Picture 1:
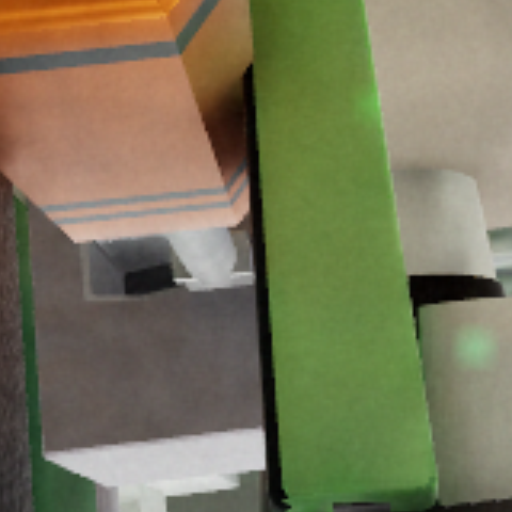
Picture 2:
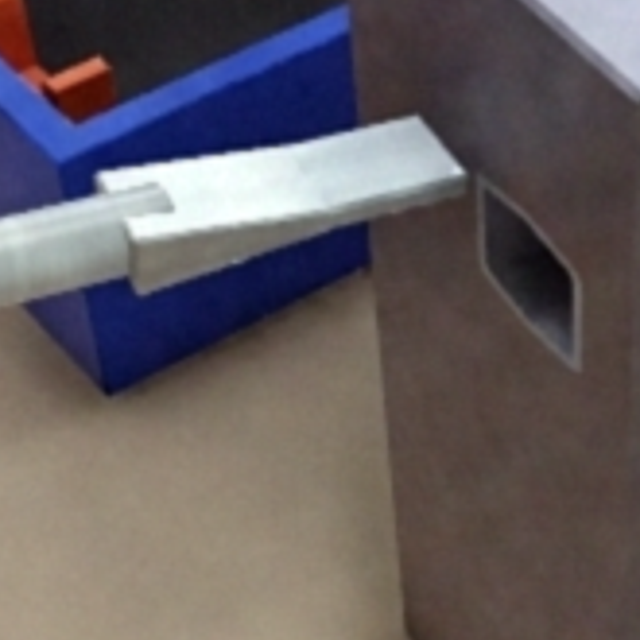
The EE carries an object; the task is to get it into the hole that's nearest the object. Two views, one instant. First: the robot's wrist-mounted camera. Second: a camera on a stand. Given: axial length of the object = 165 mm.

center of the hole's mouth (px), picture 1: [137, 259]
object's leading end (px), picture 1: [222, 280]
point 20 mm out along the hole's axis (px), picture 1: [108, 225]
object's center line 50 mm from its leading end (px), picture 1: [195, 227]
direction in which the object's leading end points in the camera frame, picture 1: [0.02, 0.20, 0.98]
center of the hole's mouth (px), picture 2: [527, 272]
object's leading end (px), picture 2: [444, 153]
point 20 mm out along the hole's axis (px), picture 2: [282, 371]
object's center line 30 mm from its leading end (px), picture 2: [61, 247]
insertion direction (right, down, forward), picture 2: [0.89, -0.36, 0.29]
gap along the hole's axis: 0.6 mm
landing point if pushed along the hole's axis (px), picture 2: [452, 150]
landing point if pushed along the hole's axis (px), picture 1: [223, 281]
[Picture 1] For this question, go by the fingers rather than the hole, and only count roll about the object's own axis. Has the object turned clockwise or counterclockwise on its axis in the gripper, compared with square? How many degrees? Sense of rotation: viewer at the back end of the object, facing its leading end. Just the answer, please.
clockwise, 1°
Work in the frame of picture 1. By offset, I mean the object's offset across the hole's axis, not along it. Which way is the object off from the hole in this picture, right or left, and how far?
Right, 11.2 mm
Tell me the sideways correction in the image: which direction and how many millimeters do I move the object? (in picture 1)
Left, 11.2 mm
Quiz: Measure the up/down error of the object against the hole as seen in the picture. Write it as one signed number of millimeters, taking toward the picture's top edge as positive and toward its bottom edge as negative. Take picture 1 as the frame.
-3.1 mm
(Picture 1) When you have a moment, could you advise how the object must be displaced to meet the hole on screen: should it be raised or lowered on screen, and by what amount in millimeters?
Raised, 3.1 mm
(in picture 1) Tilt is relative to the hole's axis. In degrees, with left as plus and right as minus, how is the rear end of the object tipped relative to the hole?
-4°
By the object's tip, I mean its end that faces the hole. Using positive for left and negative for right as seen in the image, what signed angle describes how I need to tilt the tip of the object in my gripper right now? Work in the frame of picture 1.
-4°
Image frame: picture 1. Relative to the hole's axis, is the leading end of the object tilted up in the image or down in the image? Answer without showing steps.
up
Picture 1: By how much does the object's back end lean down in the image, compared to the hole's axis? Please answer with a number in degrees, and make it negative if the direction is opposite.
5
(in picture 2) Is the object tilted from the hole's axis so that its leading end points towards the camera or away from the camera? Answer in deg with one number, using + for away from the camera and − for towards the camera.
1
